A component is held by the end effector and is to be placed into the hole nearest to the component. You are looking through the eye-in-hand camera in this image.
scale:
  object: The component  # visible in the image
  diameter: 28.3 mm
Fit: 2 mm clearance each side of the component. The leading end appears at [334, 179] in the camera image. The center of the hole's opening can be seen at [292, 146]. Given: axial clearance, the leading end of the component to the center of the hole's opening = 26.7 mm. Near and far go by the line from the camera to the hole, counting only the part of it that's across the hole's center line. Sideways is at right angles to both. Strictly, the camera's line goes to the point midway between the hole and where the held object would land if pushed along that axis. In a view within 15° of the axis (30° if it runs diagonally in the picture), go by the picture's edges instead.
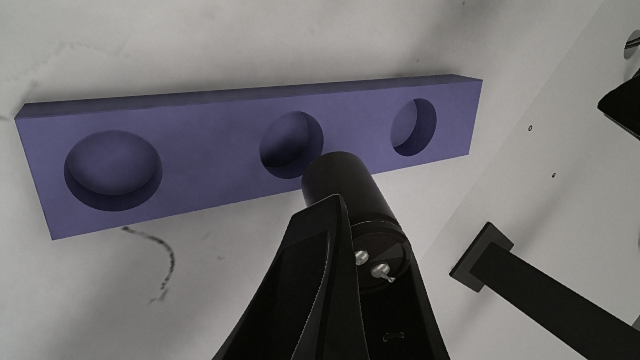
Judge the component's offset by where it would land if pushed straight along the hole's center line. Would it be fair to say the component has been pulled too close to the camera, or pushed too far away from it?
pushed

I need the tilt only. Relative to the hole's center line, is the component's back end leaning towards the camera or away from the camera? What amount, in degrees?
towards, 7°

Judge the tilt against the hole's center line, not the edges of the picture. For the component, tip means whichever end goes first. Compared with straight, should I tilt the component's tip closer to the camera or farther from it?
Closer to the camera.

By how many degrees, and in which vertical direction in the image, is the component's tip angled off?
18° up

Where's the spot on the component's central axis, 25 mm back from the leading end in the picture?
[349, 216]

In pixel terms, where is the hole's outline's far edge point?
[316, 163]

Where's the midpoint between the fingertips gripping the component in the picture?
[356, 233]

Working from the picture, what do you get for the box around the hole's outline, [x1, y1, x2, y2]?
[259, 111, 323, 178]

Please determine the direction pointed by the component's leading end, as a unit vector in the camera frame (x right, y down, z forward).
[-0.20, -0.54, 0.82]

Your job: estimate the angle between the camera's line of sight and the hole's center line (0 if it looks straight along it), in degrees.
31°

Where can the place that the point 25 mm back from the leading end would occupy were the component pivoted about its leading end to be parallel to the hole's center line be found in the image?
[368, 204]

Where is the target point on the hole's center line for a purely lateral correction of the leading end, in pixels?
[320, 165]

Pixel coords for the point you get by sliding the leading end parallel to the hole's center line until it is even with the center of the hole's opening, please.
[305, 158]
